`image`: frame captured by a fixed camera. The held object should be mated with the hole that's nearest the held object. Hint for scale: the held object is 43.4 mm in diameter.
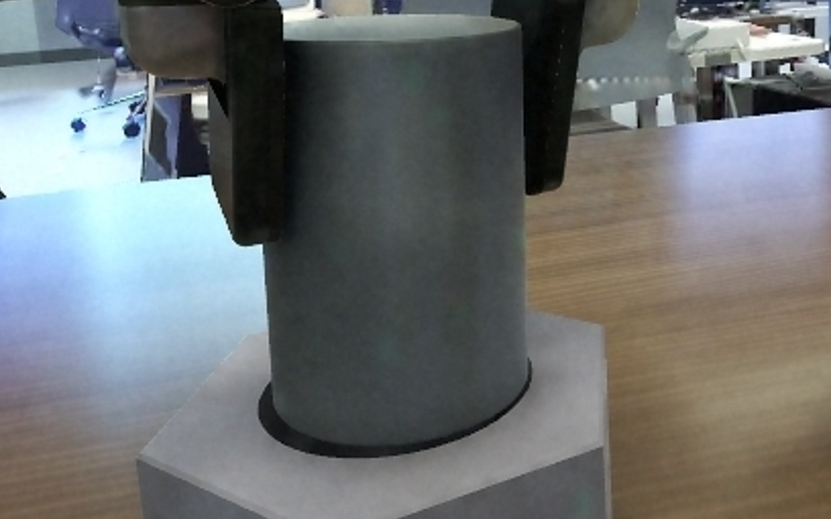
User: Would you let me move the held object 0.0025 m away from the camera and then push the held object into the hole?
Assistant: Yes. It's already straight, so go ahead.
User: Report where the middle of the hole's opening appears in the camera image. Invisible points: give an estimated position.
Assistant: (399, 381)
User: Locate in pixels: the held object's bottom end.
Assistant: (404, 377)
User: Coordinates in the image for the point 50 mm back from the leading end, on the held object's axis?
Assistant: (392, 97)
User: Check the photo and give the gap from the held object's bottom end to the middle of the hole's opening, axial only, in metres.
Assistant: 0.0018 m
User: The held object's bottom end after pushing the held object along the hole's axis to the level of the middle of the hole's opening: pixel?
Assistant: (404, 387)
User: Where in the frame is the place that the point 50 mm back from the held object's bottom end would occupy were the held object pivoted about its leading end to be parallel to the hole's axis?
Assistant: (382, 97)
